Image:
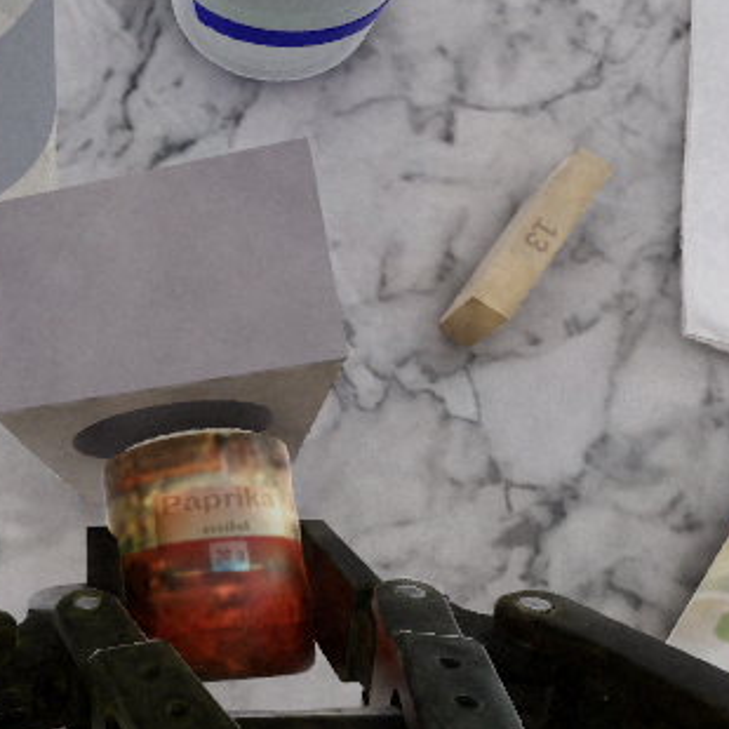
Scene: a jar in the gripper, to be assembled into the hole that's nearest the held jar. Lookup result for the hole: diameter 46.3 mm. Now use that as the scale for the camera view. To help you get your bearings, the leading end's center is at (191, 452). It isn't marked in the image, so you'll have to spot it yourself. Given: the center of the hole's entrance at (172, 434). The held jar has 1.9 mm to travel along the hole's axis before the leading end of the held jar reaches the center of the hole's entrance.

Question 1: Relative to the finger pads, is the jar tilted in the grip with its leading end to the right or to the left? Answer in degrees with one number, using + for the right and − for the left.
-3
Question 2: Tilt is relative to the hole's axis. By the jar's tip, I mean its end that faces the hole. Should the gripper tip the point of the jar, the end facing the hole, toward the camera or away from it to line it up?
Toward the camera
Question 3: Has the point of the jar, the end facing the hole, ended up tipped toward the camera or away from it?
Away from it
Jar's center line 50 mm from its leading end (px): (218, 659)
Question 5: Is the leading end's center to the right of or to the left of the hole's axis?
Right
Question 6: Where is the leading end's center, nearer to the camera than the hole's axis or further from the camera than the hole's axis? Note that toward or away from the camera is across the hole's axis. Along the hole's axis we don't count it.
Further
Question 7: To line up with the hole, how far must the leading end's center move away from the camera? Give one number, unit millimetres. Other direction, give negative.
-12.6
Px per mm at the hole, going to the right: 4.4
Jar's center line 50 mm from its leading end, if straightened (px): (219, 659)
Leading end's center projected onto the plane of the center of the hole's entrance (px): (190, 444)
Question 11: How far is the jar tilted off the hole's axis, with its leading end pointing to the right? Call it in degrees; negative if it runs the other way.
0
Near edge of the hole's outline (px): (166, 403)
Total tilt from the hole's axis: 4°
